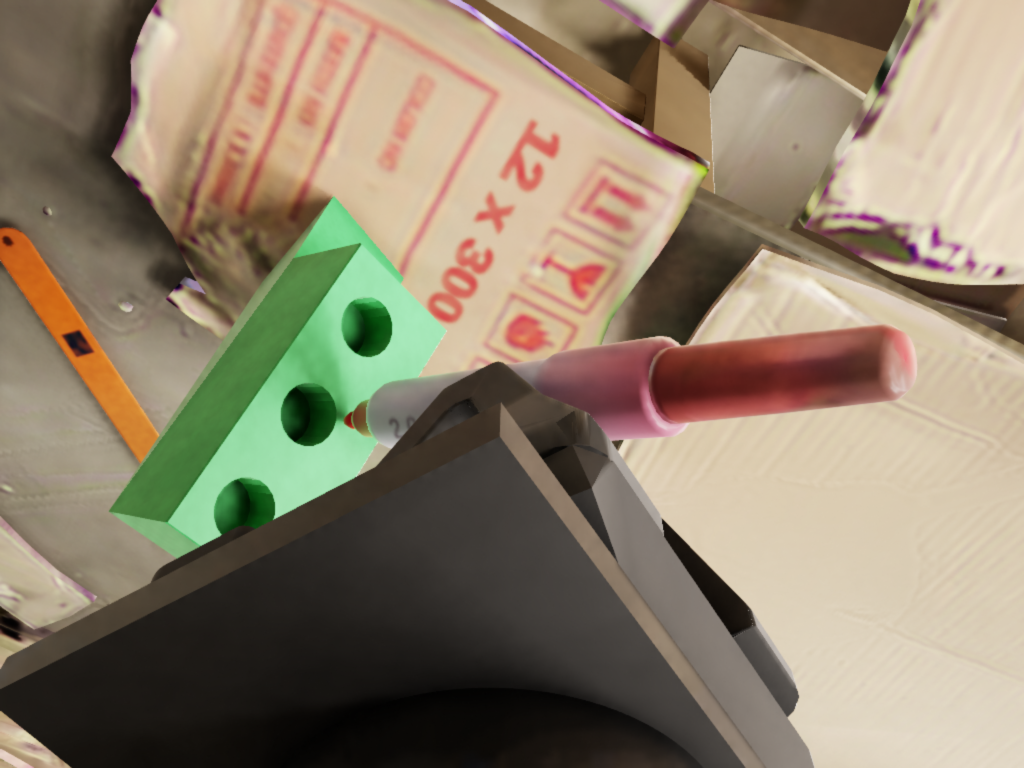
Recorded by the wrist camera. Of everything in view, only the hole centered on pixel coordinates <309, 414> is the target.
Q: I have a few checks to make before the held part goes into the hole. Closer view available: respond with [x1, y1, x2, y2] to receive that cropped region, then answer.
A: [250, 300, 460, 510]
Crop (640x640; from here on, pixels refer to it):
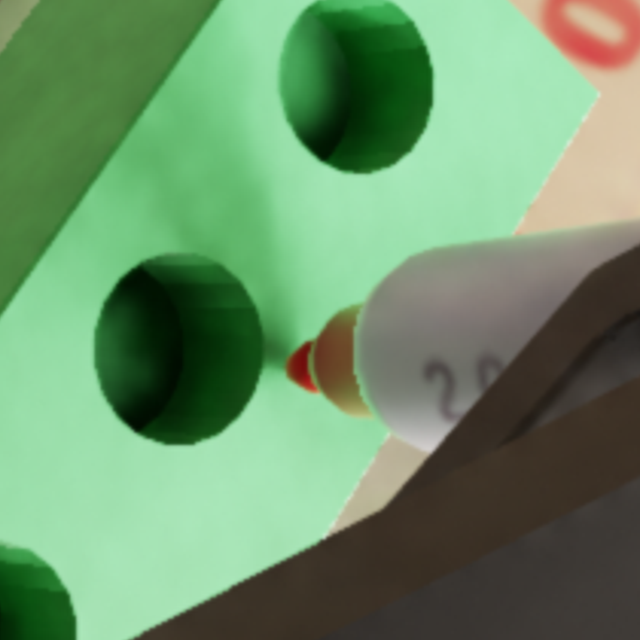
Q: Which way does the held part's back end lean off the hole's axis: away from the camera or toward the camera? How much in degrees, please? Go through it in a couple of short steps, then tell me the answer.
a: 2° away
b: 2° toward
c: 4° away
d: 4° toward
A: If it were straight, the held part would be seen about 32° from end-on
It's seen about 36° from end-on
Its back end leans 36 - 32 = 4° away from the camera, so its leading end points toward the camera
So: c
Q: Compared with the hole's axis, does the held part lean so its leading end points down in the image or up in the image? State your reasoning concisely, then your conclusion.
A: Leading end at [294, 368]
20 mm back along its center line: [450, 351]
If it were straight, that would be at [438, 370]
The difference has a component of 18.3 px up in the image
At about 13.25 px/mm, that's 18.3 / 13.25 = 1.4 mm
Its back end leans asin(1.4 / 20) = 4° that way, so its leading end points down in the image
So: Down
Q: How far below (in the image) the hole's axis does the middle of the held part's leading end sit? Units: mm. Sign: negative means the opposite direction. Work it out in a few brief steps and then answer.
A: Leading end at [294, 368], hole at [180, 348]
Gap along the axis ≈ 0.9 mm
Pushed straight in, it lands at [288, 368]
Its miss has a component of 19.4 px down in the image
Scale that way ≈ 12.61 px/mm
Offset = 19.4 / 12.61 = 1.5 mm
So: 1.5
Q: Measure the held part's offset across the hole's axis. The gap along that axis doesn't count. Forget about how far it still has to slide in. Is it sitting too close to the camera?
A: No
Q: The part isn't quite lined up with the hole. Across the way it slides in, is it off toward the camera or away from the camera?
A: away
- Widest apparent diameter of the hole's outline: 193 px
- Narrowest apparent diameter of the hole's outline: 169 px
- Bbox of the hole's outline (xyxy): [93, 252, 263, 445]
